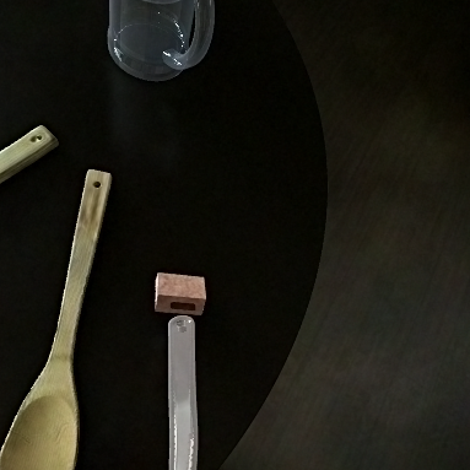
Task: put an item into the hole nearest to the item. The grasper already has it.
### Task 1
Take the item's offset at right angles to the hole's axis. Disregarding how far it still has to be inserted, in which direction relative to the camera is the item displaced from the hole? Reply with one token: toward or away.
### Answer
toward

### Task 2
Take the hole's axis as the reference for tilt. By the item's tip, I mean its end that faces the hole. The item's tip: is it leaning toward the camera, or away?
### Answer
away

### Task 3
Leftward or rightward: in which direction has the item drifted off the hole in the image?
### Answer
Leftward

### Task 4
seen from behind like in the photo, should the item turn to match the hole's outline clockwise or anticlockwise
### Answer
clockwise

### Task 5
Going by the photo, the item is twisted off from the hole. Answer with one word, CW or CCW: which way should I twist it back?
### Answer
CW
